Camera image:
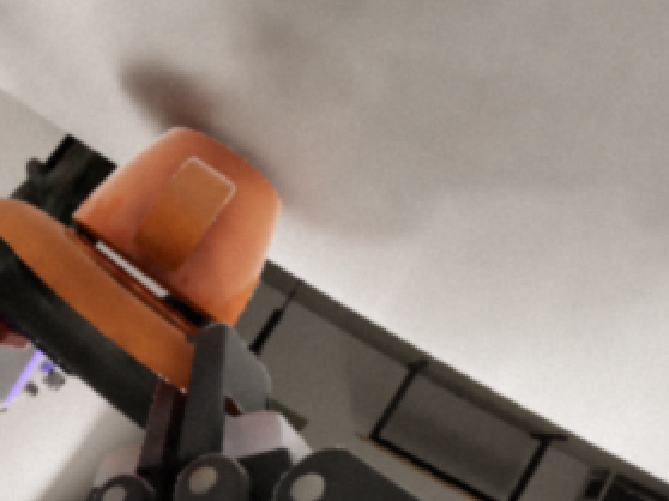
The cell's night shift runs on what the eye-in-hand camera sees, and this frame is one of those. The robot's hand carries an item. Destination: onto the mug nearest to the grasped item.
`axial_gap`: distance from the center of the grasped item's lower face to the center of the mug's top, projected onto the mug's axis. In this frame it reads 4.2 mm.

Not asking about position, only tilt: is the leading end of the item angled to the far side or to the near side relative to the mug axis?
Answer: near side
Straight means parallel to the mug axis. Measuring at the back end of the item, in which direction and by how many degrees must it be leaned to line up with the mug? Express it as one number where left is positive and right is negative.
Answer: -3°
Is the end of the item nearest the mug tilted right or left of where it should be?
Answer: right
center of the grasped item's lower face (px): (140, 286)
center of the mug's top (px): (149, 275)
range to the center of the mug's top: 16.7 cm
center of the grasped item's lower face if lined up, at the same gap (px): (141, 286)
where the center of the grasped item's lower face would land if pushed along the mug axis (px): (149, 274)
